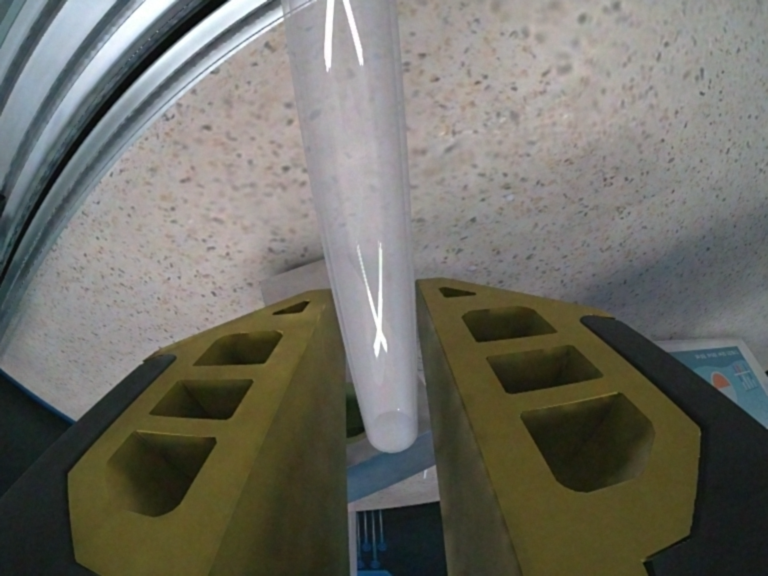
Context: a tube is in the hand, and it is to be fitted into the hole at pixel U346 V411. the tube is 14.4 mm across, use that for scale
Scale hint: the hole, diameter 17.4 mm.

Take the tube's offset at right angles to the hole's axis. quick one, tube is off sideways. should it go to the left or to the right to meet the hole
to the left
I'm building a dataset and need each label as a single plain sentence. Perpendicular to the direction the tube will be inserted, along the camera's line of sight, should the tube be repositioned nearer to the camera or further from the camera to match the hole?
It should be repositioned further from the camera.
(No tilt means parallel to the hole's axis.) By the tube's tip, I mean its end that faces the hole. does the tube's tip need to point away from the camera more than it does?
yes
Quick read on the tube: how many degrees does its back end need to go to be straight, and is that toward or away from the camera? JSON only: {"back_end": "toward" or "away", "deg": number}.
{"back_end": "toward", "deg": 8}
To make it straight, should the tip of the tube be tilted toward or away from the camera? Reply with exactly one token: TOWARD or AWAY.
AWAY
